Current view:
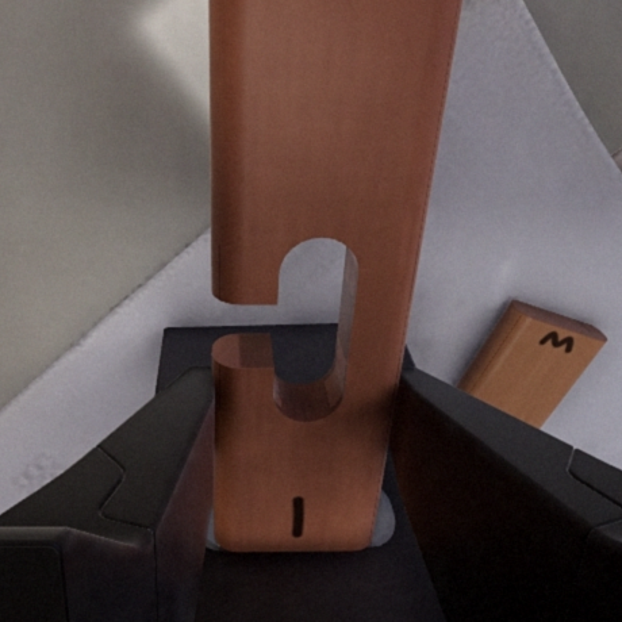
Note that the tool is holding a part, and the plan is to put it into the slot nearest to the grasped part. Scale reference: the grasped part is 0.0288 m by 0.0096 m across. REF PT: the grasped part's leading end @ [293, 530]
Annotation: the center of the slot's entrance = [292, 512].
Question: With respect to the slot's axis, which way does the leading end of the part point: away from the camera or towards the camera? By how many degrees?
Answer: 0.6 degrees towards
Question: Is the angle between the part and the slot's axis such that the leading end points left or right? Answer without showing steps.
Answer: Left
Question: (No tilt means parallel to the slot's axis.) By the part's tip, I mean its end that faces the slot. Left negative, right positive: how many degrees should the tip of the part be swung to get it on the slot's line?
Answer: 1.6°
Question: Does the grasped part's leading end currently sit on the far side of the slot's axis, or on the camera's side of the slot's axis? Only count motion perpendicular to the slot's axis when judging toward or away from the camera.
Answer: Camera's side
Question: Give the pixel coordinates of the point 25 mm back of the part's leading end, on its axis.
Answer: [301, 423]
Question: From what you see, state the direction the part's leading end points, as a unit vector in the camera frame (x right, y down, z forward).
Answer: [-0.01, 0.86, 0.51]
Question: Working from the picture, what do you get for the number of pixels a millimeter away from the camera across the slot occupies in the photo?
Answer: 4.0
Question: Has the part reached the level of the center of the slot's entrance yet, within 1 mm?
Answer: Yes
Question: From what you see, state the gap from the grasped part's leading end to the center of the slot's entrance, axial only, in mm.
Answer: 1
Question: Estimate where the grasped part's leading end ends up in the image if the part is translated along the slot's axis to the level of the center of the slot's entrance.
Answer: [292, 533]
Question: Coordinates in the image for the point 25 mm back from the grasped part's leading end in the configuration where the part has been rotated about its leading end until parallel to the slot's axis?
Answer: [297, 423]
